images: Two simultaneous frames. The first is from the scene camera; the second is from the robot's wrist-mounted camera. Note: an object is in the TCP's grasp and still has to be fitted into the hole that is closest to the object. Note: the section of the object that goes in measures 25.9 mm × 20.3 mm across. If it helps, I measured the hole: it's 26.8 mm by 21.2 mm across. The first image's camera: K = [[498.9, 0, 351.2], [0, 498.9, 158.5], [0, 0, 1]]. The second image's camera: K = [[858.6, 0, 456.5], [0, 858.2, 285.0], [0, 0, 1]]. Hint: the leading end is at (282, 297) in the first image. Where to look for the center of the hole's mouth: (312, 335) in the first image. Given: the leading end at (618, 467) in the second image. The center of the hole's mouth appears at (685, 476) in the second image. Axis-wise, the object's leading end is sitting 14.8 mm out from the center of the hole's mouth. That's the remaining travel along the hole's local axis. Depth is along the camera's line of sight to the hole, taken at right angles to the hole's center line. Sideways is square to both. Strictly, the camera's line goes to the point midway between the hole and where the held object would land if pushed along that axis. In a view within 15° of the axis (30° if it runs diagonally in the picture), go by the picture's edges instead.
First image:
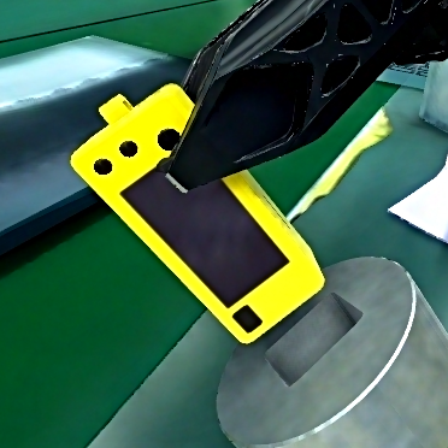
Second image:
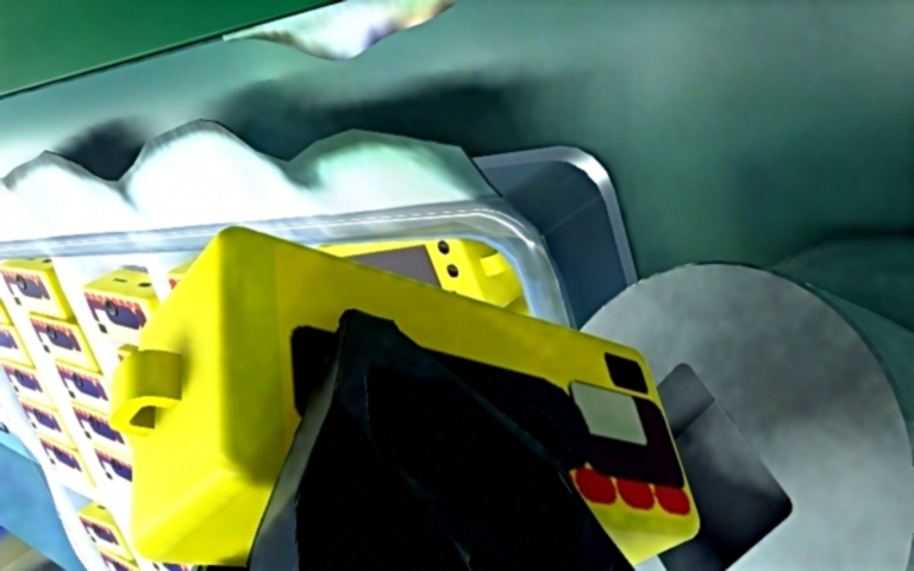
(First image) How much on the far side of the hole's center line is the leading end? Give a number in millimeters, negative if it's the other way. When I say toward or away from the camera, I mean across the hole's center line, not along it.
0
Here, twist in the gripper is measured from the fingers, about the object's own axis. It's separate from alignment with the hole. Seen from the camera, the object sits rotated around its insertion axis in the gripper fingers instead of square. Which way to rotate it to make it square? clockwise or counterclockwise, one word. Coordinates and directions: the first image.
counterclockwise
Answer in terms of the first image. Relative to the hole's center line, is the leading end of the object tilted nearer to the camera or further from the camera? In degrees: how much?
further, 0.7°
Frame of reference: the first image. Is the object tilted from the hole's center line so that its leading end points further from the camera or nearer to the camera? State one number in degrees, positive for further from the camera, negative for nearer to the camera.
0.7
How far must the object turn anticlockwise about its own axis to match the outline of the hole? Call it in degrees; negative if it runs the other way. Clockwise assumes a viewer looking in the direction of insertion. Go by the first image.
15.2
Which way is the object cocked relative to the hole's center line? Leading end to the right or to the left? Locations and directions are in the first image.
right
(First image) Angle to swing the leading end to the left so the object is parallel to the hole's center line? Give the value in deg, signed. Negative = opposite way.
3.1
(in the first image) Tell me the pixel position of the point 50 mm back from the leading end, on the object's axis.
(155, 152)
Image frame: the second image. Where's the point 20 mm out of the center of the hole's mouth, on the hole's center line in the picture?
(593, 464)
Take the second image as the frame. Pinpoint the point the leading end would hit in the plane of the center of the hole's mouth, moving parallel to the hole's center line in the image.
(684, 476)
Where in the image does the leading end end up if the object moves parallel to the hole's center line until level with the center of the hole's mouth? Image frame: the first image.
(312, 335)
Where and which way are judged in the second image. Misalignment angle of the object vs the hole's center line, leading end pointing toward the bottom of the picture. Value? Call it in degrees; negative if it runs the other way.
1.9
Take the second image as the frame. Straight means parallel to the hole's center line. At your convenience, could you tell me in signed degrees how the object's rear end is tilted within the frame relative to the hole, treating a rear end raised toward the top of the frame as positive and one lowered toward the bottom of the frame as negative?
+1.9°
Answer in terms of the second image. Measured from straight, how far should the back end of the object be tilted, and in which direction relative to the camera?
2.5°, toward the camera
